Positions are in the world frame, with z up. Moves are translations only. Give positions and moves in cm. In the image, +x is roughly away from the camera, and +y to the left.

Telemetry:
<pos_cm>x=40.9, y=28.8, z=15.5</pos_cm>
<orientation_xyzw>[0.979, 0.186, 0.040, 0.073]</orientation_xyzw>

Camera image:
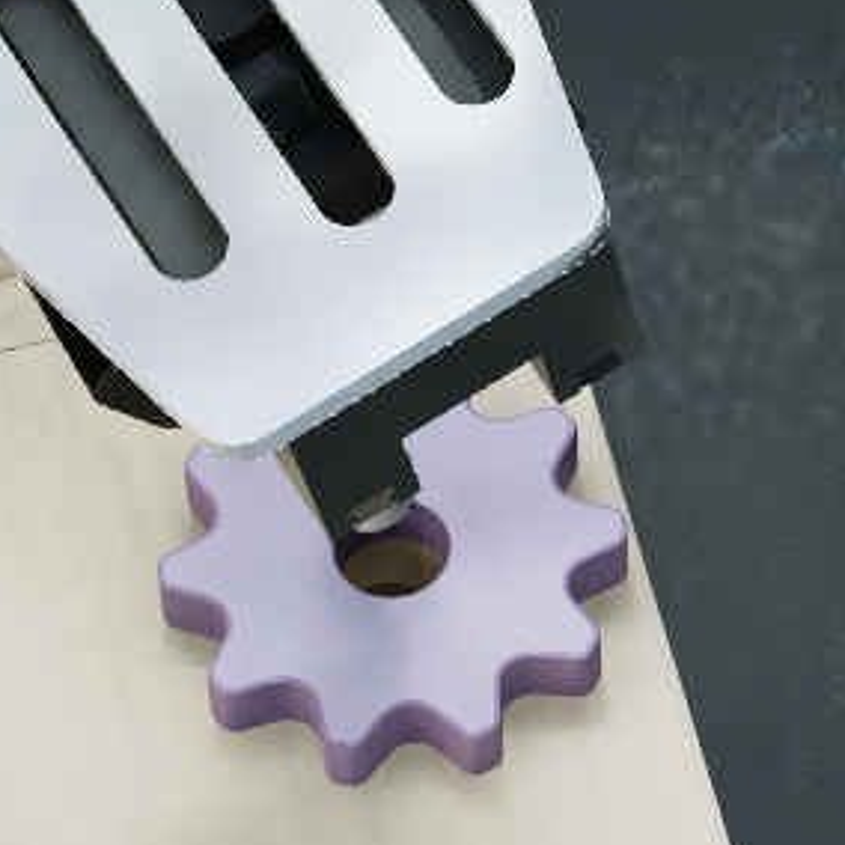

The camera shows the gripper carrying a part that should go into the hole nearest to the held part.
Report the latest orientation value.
[0.979, 0.186, 0.040, 0.073]
